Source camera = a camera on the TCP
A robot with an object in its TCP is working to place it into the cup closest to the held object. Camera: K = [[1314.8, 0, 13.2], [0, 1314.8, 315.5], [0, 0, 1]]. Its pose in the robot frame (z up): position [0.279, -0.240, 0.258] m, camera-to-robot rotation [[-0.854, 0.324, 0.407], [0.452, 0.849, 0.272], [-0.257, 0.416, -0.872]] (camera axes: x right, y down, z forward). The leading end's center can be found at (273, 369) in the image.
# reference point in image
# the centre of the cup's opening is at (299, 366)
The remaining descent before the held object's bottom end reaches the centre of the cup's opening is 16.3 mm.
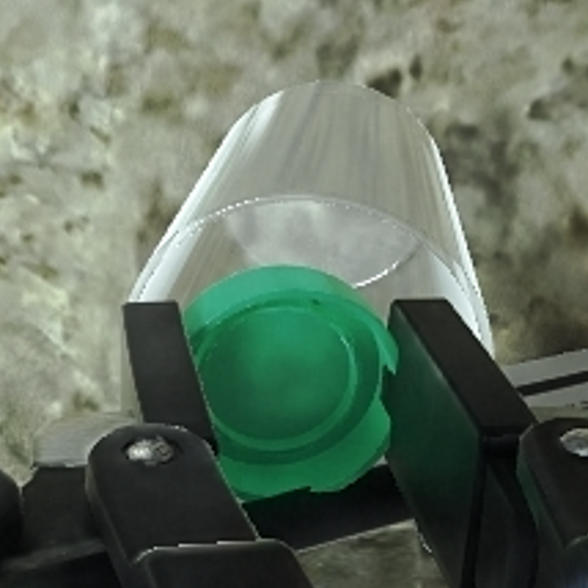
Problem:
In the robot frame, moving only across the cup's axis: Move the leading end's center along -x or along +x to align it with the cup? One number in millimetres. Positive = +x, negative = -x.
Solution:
0.9

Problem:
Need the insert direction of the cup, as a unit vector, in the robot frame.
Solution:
[0.00, 0.00, -1.00]

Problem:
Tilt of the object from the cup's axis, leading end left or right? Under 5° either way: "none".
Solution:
left

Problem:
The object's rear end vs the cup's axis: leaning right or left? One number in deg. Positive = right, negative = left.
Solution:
14

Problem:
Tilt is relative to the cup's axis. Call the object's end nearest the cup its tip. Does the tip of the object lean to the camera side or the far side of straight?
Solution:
It leans to the far side, by 4°.

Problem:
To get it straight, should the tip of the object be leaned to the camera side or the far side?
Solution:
Lean it 4° to the camera side.

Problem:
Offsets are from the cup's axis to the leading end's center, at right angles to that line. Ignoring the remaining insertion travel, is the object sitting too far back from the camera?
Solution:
No.

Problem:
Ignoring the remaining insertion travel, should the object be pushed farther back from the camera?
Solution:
Yes.

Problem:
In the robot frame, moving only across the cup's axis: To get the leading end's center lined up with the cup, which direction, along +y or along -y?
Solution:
+y

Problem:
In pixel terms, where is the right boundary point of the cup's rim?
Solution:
(480, 396)

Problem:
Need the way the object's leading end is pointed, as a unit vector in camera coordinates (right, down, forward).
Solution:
[0.01, -0.38, 0.92]

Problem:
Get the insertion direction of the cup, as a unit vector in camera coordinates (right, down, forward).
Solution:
[0.26, -0.42, 0.87]

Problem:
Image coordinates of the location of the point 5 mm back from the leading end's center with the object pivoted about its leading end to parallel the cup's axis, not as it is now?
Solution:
(270, 387)

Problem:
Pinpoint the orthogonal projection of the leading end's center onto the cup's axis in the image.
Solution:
(291, 421)

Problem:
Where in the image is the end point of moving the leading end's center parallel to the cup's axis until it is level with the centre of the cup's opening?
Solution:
(283, 317)
